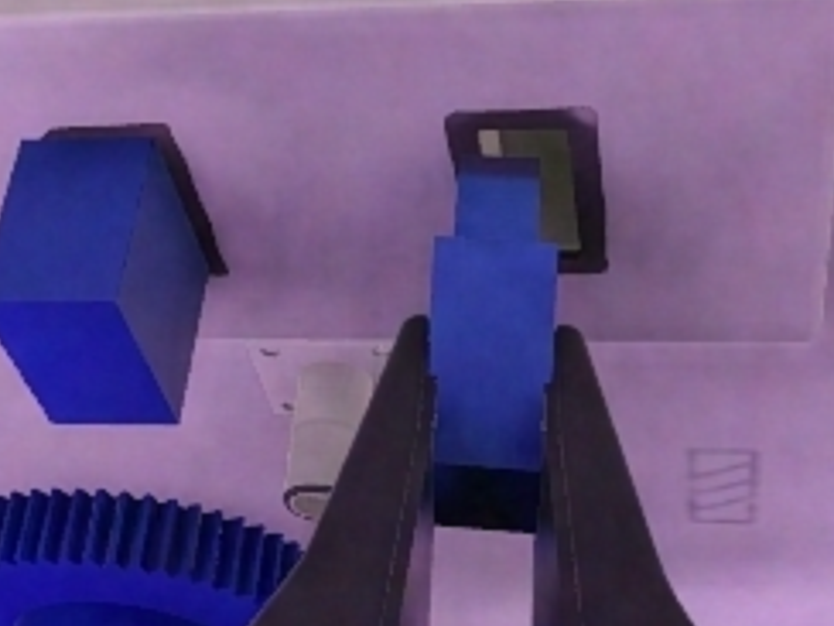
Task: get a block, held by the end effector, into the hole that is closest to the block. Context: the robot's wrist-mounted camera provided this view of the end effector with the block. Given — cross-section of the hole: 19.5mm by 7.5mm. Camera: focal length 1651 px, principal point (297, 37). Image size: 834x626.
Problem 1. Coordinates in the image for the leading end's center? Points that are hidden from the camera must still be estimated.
(496, 224)

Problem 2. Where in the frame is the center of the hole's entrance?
(531, 197)

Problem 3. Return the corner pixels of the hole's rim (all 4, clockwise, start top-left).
(475, 130), (568, 128), (581, 259), (498, 260)

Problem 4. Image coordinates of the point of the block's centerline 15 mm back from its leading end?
(489, 373)

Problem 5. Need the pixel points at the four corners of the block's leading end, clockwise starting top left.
(459, 153), (540, 158), (531, 289), (457, 284)

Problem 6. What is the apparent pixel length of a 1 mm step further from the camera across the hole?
6.7

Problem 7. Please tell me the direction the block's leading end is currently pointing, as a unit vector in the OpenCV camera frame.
[0.12, -0.72, 0.68]

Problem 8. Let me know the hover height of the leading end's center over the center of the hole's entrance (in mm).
1.6

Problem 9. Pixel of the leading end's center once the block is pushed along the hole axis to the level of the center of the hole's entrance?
(497, 209)

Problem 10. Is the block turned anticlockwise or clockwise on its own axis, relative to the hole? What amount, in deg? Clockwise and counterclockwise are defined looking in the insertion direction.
7° clockwise

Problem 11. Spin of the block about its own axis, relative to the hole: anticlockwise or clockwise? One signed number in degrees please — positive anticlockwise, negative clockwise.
-7

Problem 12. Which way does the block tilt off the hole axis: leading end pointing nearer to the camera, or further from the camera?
further

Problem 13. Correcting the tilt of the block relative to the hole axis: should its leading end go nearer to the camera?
yes
